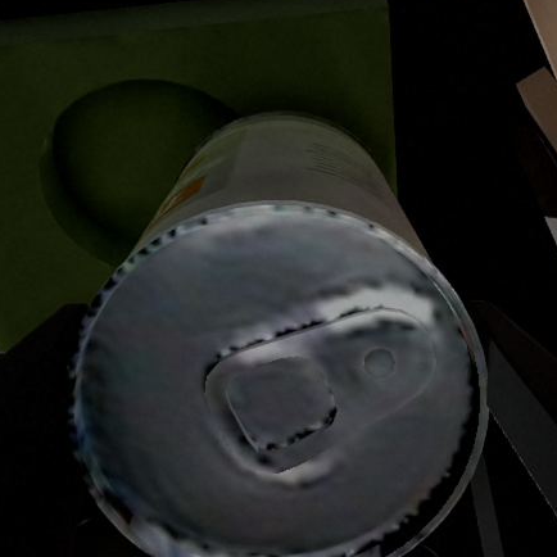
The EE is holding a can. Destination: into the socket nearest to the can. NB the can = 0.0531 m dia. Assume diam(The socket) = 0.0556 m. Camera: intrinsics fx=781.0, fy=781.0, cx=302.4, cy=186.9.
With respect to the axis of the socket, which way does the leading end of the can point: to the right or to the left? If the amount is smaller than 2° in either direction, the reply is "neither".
Right
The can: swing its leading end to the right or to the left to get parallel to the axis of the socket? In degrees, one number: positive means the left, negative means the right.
3
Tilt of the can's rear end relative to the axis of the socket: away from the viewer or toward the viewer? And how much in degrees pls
18° toward
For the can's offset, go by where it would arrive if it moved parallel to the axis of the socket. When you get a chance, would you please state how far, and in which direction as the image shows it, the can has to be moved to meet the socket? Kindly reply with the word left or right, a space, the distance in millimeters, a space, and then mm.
left 31 mm
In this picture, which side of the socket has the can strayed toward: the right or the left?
It has strayed toward the right.
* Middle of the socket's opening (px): (156, 185)
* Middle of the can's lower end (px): (282, 223)
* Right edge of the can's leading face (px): (393, 241)
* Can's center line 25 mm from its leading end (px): (281, 256)
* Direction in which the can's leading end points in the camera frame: [-0.02, -0.22, 0.97]
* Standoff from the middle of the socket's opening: 10 mm
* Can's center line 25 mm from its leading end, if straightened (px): (281, 291)
